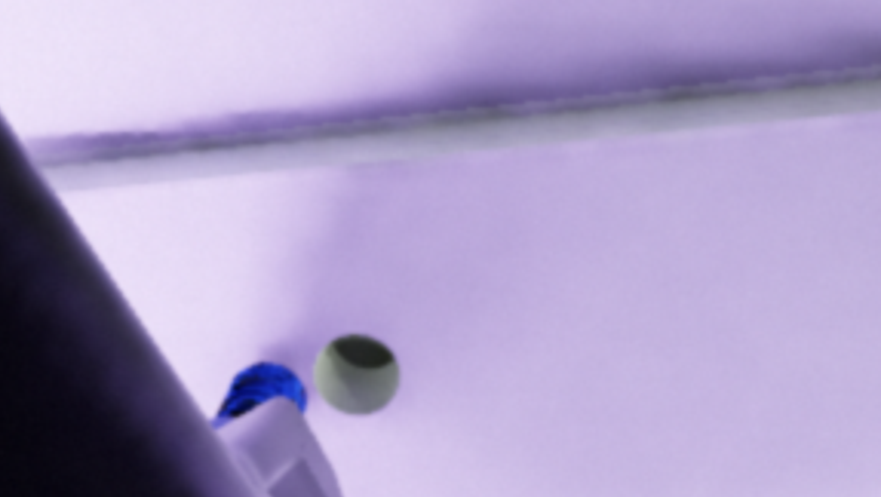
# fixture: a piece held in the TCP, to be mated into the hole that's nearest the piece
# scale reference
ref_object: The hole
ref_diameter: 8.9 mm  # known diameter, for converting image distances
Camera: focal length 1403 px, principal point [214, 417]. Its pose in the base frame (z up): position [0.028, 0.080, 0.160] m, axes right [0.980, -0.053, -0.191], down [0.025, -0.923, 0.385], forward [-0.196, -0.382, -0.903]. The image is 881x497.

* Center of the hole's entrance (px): [356, 375]
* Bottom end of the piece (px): [268, 397]
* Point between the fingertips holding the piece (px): [219, 457]
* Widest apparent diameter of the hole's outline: 85 px
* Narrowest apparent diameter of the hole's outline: 78 px
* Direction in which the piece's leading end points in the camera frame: [0.19, -0.39, 0.90]
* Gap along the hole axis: 4 mm
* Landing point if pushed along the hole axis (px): [273, 384]
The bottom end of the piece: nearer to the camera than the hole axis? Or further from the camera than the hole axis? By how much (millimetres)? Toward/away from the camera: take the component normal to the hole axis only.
Further, 4 mm
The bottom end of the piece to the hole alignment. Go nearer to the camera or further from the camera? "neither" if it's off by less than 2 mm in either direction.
Nearer
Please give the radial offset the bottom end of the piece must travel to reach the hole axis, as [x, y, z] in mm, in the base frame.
[8.9, 1.2, 0.0]
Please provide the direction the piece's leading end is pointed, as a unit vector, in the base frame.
[0.00, 0.00, -1.00]
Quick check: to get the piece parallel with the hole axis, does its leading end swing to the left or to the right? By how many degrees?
0 degrees
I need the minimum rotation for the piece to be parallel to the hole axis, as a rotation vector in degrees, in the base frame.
[0, 0, 0]
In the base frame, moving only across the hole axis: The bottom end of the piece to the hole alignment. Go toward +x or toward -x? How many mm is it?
+x, 9 mm
